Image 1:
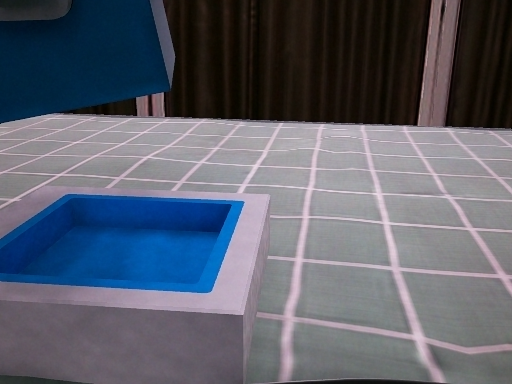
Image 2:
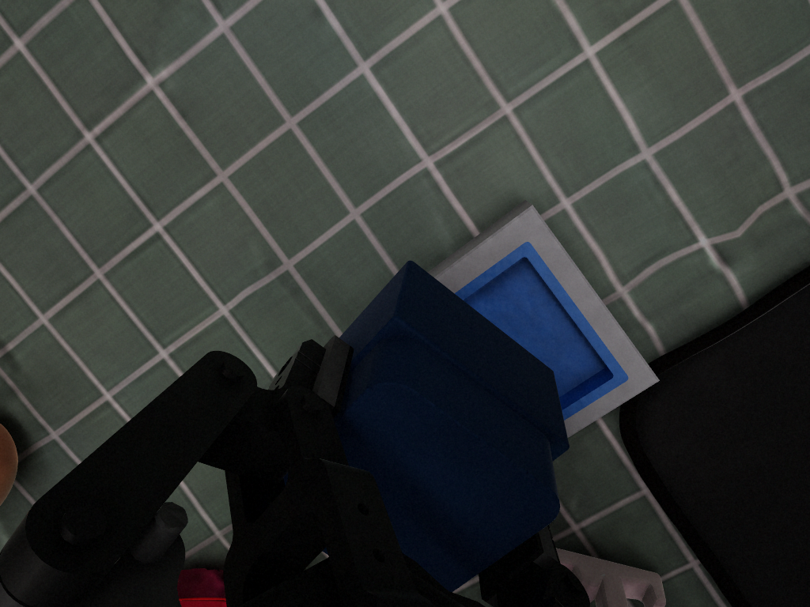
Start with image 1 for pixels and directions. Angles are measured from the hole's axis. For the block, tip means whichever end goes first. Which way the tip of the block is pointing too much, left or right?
It points too much to the right.
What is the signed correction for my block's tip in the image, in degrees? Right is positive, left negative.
-12°
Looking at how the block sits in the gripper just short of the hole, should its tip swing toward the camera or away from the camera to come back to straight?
Its tip should swing 4° toward the camera.
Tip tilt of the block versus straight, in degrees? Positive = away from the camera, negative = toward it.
+4°
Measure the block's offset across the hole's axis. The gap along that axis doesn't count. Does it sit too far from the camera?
Yes.
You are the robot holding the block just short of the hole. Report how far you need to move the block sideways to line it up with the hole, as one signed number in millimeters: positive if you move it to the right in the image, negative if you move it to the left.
+7 mm
